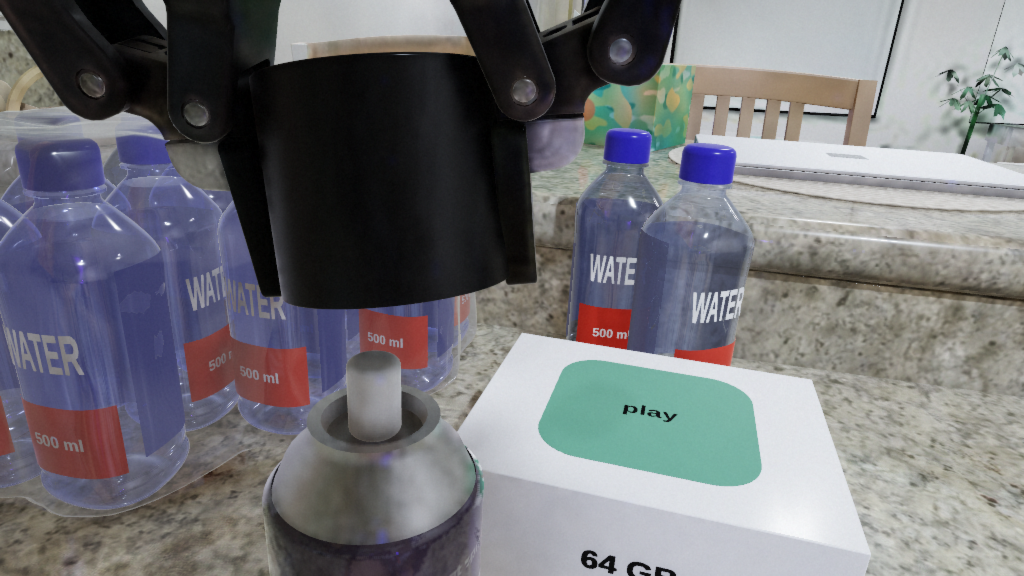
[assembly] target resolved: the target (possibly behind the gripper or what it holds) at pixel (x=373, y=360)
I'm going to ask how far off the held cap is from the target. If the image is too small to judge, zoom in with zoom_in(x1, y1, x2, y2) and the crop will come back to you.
zoom_in(230, 90, 630, 490)
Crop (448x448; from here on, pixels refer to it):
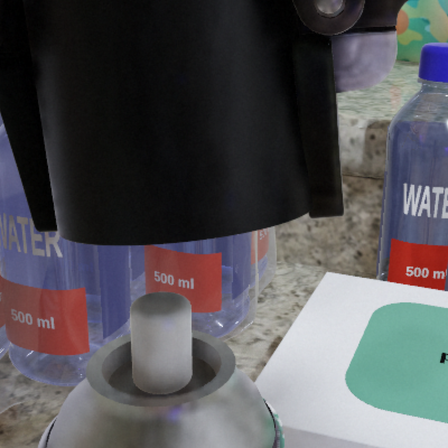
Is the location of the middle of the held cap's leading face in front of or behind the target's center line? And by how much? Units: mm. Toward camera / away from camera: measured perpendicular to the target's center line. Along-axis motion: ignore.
behind, 10.0 mm
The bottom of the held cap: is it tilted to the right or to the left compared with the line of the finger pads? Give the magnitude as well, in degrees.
right, 1 degree
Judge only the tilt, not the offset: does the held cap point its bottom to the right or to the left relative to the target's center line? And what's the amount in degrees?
right, 6 degrees
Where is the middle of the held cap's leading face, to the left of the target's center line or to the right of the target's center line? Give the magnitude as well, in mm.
right, 6.1 mm
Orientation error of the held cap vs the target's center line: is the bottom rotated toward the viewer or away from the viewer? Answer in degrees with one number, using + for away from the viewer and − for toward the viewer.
-10
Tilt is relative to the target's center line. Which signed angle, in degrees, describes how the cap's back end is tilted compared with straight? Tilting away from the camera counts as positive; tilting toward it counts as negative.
+10°
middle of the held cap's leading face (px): (189, 216)
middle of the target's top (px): (160, 302)
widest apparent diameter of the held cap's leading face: 257 px
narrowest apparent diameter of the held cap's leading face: 44 px
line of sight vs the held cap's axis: 80 degrees
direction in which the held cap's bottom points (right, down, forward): [0.08, 0.98, 0.20]
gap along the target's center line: 14.4 mm
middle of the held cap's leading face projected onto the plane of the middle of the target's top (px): (190, 279)
